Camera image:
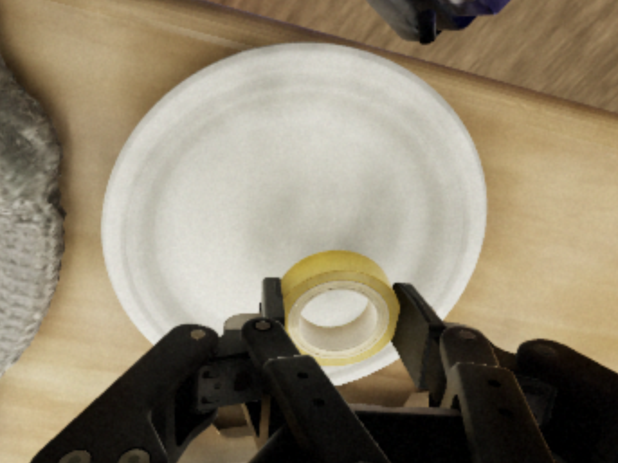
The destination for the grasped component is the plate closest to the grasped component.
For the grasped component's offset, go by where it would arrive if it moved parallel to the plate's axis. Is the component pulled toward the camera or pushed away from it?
pushed
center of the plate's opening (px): (294, 257)
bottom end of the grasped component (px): (332, 298)
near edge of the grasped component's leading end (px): (317, 251)
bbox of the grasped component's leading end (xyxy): [275, 249, 390, 341]
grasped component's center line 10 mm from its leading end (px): (336, 314)
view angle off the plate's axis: 29.3°
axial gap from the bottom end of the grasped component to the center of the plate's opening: 10.1 mm
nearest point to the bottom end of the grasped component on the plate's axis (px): (298, 269)
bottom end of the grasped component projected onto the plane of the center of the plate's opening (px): (327, 285)
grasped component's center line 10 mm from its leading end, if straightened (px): (337, 313)
